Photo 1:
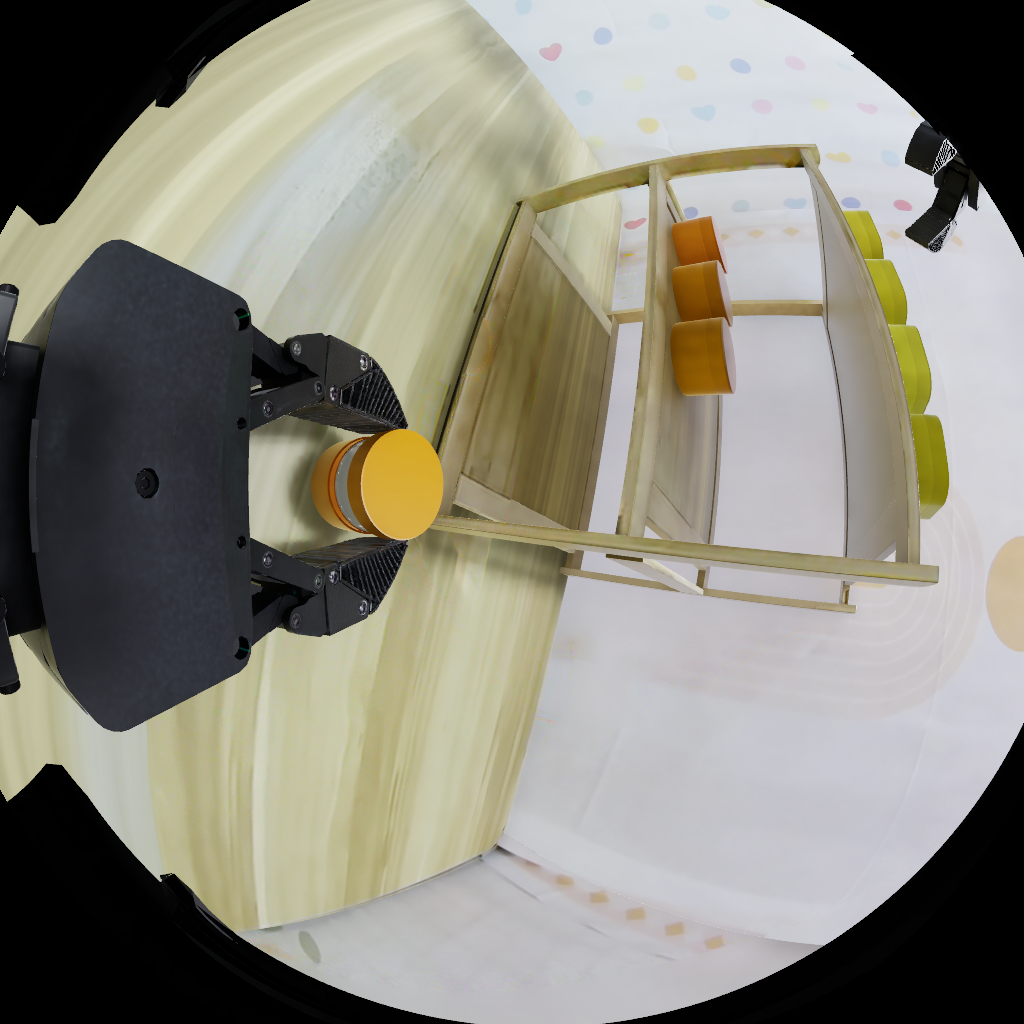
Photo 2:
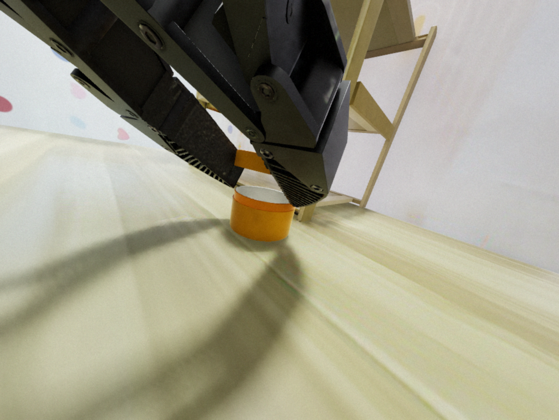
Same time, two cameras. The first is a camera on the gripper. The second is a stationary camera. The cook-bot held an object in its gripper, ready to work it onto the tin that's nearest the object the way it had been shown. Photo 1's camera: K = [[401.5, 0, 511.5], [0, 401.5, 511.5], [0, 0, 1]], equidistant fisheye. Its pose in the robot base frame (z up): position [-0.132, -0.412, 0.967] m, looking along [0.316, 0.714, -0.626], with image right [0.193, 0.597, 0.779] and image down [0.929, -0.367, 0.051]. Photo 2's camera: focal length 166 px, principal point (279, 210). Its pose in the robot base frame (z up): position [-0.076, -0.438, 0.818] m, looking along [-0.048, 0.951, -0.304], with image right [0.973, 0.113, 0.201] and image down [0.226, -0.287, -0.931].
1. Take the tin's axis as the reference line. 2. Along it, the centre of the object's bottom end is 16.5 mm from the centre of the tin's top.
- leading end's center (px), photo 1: (391, 484)
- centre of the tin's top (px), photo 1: (377, 485)
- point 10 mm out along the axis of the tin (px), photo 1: (387, 485)
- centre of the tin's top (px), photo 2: (266, 193)
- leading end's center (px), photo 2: (268, 173)
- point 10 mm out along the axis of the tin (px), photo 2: (268, 181)
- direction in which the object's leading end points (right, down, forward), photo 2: [-0.23, 0.95, 0.21]
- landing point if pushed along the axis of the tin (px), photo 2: (264, 193)
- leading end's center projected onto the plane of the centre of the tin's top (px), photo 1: (373, 484)
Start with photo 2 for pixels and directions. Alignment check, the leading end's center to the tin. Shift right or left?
right
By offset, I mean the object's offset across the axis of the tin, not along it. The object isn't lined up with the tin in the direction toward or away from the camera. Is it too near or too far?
Too near
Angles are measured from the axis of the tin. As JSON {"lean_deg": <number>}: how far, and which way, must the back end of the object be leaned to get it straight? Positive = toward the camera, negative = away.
{"lean_deg": 5}
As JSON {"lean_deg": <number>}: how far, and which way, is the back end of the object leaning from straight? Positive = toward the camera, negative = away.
{"lean_deg": -5}
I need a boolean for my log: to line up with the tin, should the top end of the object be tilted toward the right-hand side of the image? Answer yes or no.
no
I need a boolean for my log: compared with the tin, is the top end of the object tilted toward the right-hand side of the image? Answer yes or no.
yes
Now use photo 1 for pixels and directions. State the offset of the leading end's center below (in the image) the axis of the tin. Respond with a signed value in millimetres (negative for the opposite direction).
-0.2
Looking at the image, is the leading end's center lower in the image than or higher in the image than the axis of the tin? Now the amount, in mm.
0.2 mm higher
